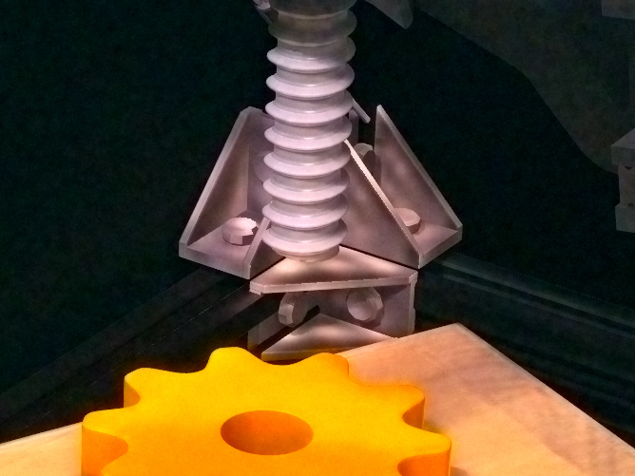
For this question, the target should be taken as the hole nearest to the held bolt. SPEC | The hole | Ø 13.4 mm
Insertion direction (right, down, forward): [-0.04, 0.87, 0.50]
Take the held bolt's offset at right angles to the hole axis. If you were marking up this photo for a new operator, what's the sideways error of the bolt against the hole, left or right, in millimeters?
Right, 3.7 mm
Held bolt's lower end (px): (300, 247)
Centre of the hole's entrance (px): (266, 431)
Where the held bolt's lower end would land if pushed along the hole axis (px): (292, 434)
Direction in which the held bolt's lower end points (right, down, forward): [-0.04, 0.86, 0.51]
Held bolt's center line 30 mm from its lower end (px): (307, 54)
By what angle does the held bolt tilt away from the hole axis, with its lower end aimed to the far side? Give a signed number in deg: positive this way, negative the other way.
1
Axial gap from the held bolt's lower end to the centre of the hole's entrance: 30.5 mm
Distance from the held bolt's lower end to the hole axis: 3.8 mm
